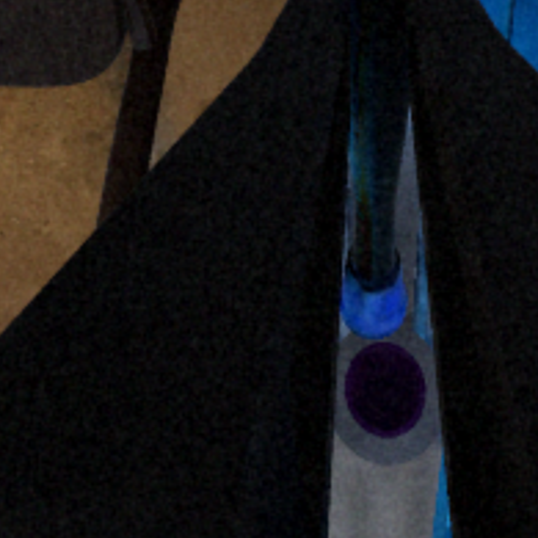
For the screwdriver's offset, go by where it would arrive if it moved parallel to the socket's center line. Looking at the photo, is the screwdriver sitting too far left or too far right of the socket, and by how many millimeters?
Too far left, 3.4 mm
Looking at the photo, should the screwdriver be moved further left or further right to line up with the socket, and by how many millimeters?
Further right, 3.4 mm
